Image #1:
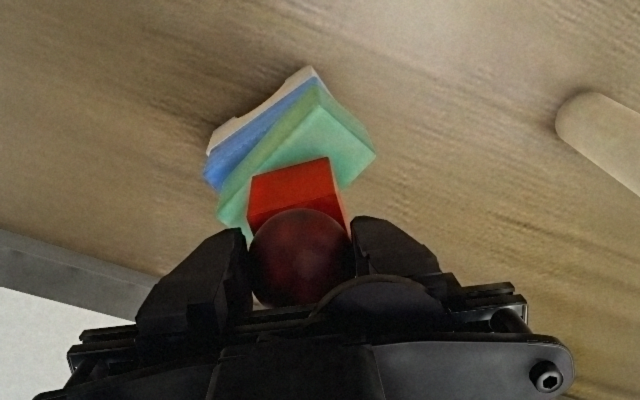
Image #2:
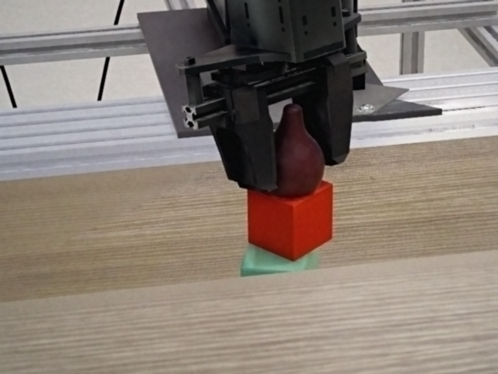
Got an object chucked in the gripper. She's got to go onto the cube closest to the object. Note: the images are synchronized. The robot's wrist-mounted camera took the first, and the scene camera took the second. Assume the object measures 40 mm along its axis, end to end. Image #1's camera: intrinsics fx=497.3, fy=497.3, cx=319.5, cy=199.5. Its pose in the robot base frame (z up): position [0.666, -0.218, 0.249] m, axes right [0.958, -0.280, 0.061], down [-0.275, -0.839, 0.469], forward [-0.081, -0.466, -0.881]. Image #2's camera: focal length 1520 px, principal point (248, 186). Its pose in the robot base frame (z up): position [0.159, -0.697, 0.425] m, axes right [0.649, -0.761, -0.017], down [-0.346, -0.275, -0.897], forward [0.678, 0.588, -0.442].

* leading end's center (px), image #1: (300, 245)
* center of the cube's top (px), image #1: (302, 242)
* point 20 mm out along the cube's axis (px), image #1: (304, 281)
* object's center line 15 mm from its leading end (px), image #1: (302, 277)
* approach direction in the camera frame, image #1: [-0.06, -0.47, 0.88]
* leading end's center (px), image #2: (288, 182)
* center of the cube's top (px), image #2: (289, 185)
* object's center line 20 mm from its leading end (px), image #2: (290, 144)
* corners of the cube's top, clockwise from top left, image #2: (244, 188), (285, 166), (333, 183), (293, 205)
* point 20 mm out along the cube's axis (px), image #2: (289, 146)
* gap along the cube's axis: 1.6 mm
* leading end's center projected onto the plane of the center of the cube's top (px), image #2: (288, 185)
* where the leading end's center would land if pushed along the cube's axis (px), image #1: (300, 242)
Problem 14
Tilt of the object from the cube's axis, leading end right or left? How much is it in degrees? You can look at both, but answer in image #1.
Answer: 0 degrees
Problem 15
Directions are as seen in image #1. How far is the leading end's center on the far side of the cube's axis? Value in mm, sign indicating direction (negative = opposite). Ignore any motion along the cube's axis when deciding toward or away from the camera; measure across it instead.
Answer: -0.1
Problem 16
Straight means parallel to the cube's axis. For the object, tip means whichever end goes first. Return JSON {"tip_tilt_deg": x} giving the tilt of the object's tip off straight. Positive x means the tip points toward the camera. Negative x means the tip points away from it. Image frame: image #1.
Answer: {"tip_tilt_deg": 5}
